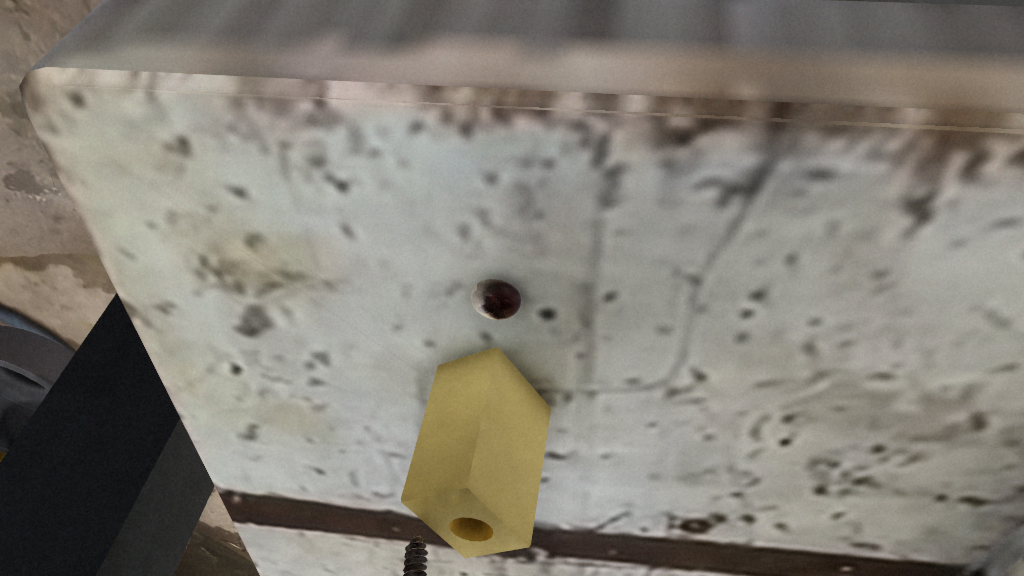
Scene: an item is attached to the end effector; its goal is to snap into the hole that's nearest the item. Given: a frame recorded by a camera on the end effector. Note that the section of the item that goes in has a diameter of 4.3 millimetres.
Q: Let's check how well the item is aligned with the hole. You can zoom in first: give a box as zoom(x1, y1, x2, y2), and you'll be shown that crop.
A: zoom(270, 306, 540, 576)
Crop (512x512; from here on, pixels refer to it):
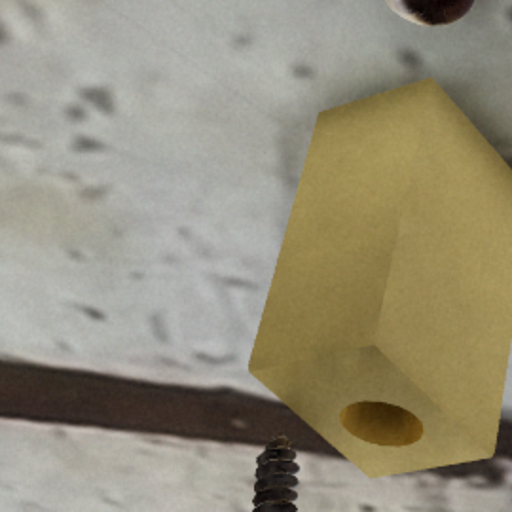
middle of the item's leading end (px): (278, 435)
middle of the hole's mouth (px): (381, 424)
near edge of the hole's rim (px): (387, 402)
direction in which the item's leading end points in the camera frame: [-0.01, -0.71, 0.71]

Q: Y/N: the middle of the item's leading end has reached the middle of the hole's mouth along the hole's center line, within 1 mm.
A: yes
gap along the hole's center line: 0.4 mm
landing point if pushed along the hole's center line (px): (279, 431)
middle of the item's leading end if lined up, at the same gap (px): (380, 428)

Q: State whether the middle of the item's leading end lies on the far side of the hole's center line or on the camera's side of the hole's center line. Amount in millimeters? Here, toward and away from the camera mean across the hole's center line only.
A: 5.9 mm to the far side

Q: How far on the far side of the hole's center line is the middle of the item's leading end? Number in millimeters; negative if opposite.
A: 5.9

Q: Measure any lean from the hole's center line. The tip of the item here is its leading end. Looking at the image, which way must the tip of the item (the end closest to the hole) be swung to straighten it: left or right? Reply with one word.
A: right
